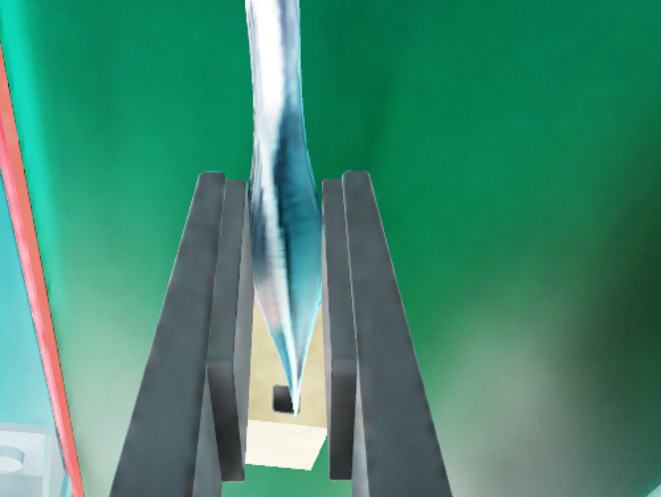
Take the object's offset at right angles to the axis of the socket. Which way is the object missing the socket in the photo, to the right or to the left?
It's missing it to the right.
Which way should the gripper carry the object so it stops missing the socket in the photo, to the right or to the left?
It should carry it to the left.
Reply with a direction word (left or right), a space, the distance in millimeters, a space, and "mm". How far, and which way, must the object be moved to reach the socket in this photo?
left 3.0 mm
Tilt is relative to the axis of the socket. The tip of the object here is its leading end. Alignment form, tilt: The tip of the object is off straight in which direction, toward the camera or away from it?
The tip is off straight by 4° away from the camera.
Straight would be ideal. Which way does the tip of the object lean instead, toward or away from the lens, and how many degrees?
Away from the lens, 4°
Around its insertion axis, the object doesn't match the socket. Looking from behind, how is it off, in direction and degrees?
Counter-clockwise by 11°
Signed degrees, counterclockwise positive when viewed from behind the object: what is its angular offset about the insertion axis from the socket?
+11
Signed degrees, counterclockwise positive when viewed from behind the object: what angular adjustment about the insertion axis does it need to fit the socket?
-11
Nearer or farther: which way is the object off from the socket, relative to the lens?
Nearer
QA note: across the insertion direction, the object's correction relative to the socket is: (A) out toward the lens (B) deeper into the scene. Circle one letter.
B
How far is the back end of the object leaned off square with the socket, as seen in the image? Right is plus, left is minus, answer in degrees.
-12°
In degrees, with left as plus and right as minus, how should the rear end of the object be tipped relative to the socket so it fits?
-12°
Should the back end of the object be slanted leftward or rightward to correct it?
It should be slanted rightward.
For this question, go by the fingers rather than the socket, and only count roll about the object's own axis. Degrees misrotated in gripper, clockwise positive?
-10°
